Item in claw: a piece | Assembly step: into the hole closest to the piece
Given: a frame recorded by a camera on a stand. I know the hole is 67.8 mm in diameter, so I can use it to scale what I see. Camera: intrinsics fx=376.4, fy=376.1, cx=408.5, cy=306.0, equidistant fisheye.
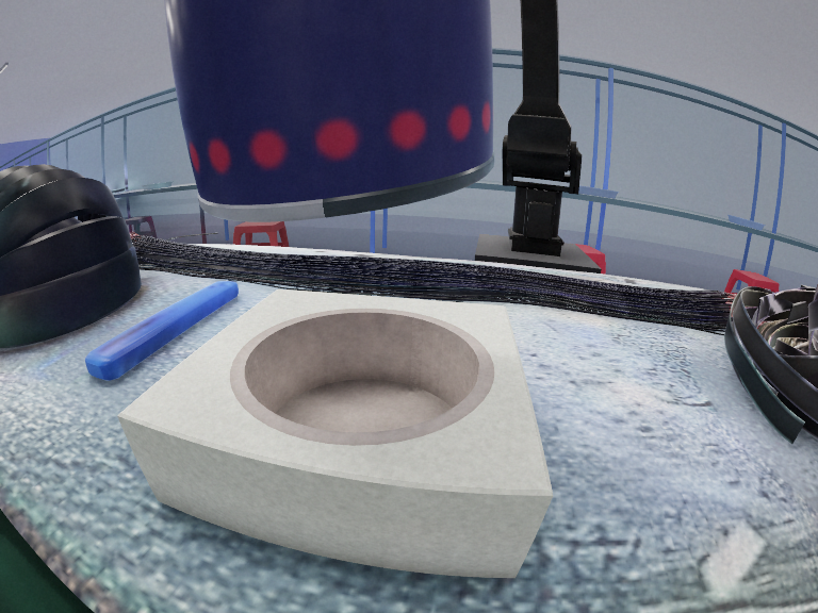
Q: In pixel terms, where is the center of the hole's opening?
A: [361, 356]

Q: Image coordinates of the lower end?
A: [345, 166]

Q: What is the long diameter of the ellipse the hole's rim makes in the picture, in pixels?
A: 235 px

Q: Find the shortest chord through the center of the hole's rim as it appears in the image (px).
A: 120 px

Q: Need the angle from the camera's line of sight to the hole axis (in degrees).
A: 61°

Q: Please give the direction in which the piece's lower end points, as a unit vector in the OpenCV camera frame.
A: [0.06, 0.82, 0.57]

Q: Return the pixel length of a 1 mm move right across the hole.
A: 3.4

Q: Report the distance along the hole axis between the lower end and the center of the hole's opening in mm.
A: 53 mm

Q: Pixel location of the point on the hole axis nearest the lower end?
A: [360, 166]

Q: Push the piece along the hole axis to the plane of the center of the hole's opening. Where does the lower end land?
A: [349, 369]

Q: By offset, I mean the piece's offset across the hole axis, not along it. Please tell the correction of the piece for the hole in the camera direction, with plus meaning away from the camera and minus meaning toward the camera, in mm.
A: +7 mm

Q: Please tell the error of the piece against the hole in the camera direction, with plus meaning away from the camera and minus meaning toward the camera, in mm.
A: -7 mm

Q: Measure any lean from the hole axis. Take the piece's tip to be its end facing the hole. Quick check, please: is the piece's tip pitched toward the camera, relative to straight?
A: No

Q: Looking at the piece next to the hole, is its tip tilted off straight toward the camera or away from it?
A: Its tip is tilted off away from the camera.
